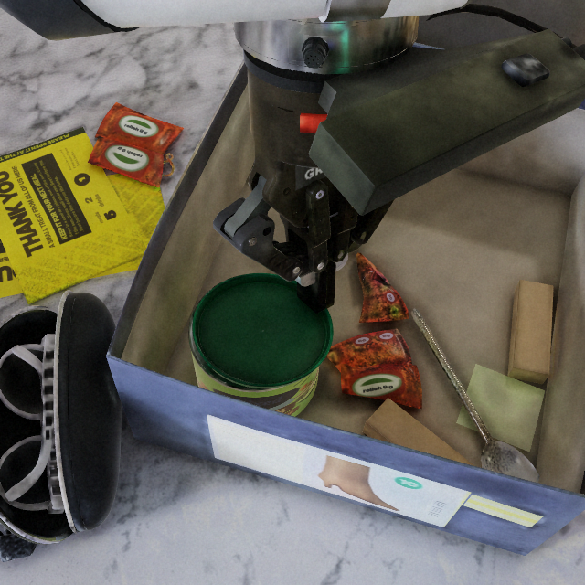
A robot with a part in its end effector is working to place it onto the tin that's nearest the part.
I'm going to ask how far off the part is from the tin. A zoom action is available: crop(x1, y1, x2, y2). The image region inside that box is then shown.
crop(140, 210, 390, 460)
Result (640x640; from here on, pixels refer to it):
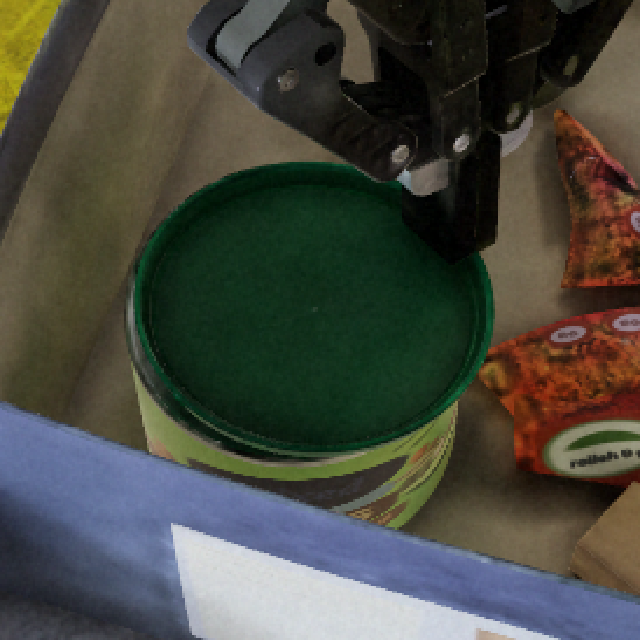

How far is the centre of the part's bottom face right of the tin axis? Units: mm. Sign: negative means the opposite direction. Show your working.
Leading end at [314, 311], tin at [295, 305]
Gap along the axis ≈ 10.0 mm
Pushed straight on, it lands at [314, 331]
Its miss has a component of 18.1 px right
Scale that way ≈ 3.99 px/mm
Offset = 18.1 / 3.99 = 4.5 mm
Answer: 4.5

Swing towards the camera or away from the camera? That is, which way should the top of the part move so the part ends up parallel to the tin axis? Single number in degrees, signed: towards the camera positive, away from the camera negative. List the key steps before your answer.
If it were straight, the part would be seen about 29° from end-on
It's seen about 36° from end-on
Its top leans 36 - 29 = 7° away from the camera, so its leading end points towards the camera
Answer: 7

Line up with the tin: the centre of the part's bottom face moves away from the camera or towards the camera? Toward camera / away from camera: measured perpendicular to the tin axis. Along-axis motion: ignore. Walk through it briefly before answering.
Leading end at [314, 311], tin at [295, 305]
Gap along the axis ≈ 10.0 mm
Pushed straight on, it lands at [314, 331]
Its miss has a component of 26.9 px towards the camera
Scale that way ≈ 3.52 px/mm
Offset = 26.9 / 3.52 = 7.6 mm
Answer: away

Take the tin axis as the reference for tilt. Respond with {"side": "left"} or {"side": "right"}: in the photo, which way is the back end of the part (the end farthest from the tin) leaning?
{"side": "right"}

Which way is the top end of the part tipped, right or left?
It's tipped right.

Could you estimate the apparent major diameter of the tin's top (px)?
344 px

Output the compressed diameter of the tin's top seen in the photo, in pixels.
300 px

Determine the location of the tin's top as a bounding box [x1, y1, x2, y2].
[122, 161, 466, 462]

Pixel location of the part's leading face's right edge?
[485, 312]

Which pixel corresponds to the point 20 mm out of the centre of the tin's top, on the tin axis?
[293, 265]

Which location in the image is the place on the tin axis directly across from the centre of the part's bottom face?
[294, 285]

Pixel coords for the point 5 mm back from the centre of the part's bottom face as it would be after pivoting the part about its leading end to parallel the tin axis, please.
[313, 301]
